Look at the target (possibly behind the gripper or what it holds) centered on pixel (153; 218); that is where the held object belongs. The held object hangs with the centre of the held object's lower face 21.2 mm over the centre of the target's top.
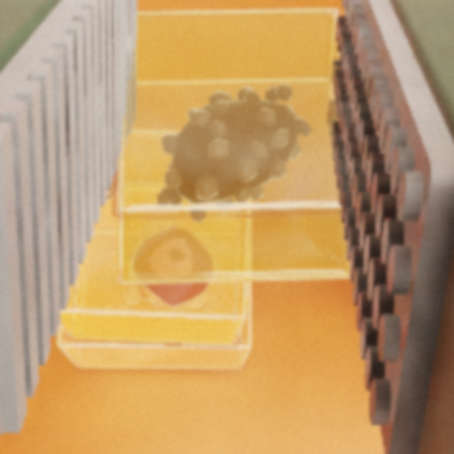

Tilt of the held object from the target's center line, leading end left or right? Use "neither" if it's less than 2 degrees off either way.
neither

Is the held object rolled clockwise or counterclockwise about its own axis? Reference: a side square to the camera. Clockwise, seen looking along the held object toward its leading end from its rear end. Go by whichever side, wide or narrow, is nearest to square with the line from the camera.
counterclockwise

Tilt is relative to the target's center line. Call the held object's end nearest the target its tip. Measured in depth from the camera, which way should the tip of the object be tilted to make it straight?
Away from the camera

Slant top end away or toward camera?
toward

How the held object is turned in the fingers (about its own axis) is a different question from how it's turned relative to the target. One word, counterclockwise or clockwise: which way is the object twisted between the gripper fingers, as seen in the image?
counterclockwise

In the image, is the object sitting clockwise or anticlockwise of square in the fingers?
anticlockwise

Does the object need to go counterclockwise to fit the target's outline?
No

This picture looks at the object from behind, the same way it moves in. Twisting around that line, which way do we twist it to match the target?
Clockwise.

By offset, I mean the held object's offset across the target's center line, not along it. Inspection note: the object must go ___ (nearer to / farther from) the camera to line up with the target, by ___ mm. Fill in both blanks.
Farther from, 5.1 mm

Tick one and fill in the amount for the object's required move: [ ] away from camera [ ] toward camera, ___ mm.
Away from camera, 5.1 mm

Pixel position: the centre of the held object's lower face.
(232, 176)

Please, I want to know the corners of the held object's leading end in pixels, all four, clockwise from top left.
(121, 83), (333, 78), (355, 280), (117, 286)

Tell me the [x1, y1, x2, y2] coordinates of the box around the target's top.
[43, 124, 254, 320]

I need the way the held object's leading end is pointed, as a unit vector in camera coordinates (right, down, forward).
[-0.02, 0.48, 0.88]

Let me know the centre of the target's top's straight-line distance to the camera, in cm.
15.1 cm

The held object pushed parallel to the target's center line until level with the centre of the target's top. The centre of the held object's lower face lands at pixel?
(229, 244)
